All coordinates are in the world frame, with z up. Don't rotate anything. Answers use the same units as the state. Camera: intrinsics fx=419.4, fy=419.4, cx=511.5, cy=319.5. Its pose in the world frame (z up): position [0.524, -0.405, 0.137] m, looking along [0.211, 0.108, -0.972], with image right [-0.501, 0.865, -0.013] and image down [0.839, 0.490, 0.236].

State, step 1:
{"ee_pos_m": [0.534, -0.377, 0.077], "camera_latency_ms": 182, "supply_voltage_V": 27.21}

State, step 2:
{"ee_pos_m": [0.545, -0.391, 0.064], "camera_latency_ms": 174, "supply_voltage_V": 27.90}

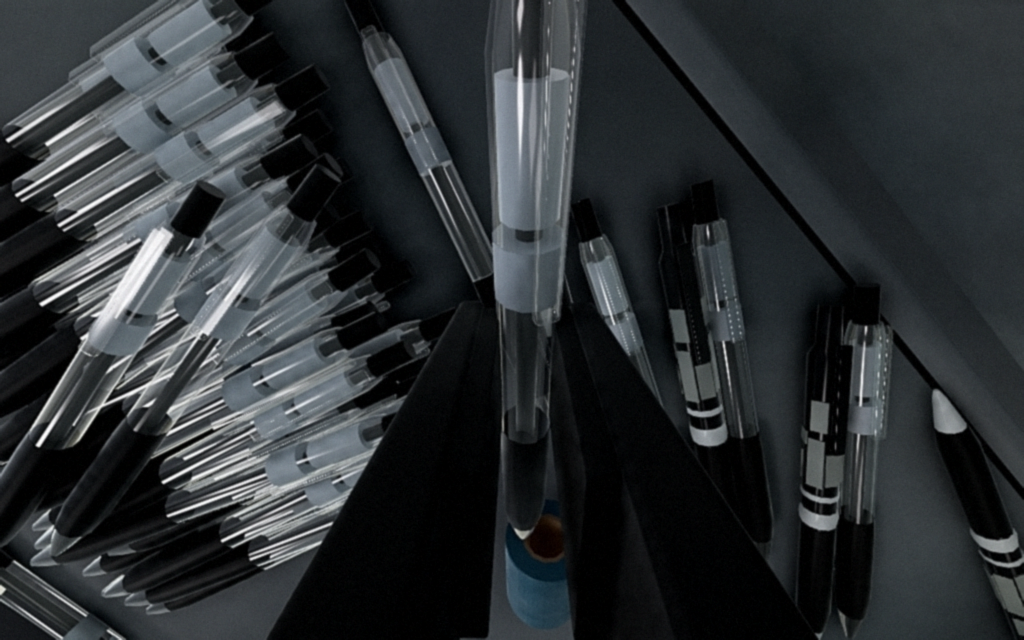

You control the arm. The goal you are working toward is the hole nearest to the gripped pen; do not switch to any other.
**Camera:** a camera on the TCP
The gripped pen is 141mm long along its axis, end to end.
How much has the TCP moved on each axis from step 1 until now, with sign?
[0.011, -0.014, -0.013]

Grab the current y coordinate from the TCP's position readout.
-0.391

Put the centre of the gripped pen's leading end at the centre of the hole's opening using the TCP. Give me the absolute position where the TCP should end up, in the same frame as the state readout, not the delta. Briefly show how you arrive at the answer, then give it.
Now at [0.545, -0.391, 0.064]
Move by [-0.002, 0.007, -0.001]
x: 0.545 - 0.002 = 0.543
y: -0.391 + 0.007 = -0.384
z: 0.064 - 0.001 = 0.063
=> [0.543, -0.384, 0.063]

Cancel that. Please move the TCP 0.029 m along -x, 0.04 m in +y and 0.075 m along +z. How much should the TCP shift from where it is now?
[-0.029, 0.040, 0.075]
